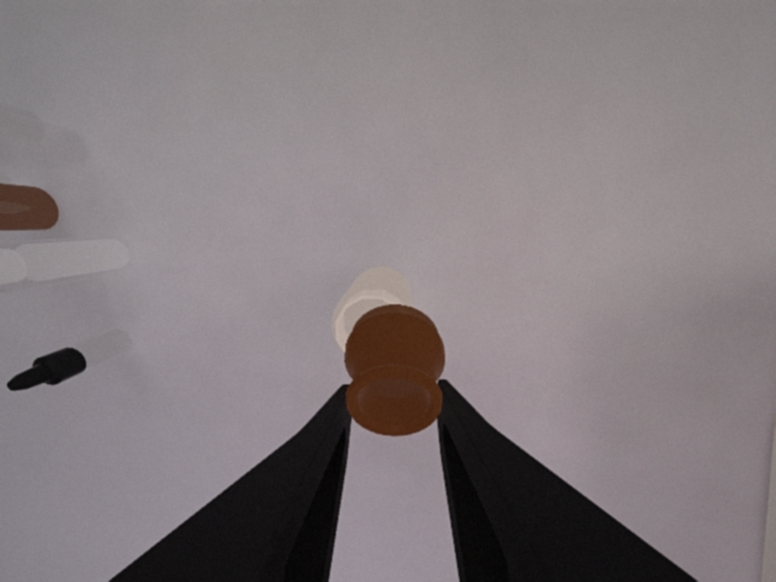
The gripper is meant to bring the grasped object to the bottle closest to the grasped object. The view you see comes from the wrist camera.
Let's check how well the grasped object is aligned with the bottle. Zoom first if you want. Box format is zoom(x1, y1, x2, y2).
zoom(300, 240, 490, 430)
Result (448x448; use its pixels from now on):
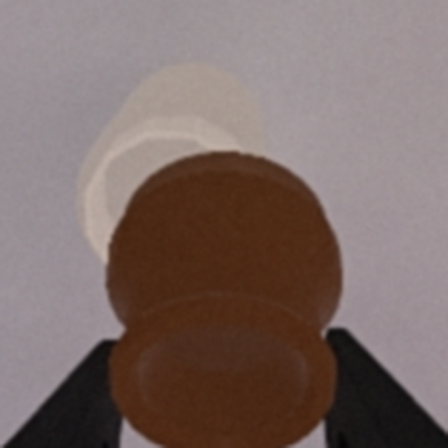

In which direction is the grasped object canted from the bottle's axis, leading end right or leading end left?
left

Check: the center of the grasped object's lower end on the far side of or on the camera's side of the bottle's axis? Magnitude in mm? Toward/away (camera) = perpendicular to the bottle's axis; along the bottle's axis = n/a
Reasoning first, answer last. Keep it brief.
Leading end at x=224, y=239, bottle at x=171, y=214
Gap along the axis ≈ 7.5 mm
Pushed straight on, it lands at x=224, y=224
Its miss has a component of 1.5 px away from the camera
Scale that way ≈ 4.76 px/mm
Offset = 1.5 / 4.76 = 0.3 mm
Answer: far side, 0.3 mm

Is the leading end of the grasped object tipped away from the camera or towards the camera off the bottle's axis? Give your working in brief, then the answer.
Leading end at x=224, y=239
30 mm back along its center line: x=222, y=370
If it were straight, that would be at x=220, y=325
The difference has a component of 49.0 px away from the camera
At about 6.16 px/mm, that's 49.0 / 6.16 = 8.0 mm
Its tail end leans asin(8.0 / 30) = 15° that way, so its leading end points towards the camera
Answer: towards
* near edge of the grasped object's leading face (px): x=240, y=152
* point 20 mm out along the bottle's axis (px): x=160, y=258
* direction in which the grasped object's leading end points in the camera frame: [0.03, -0.49, 0.87]
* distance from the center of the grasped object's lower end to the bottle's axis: 10.7 mm
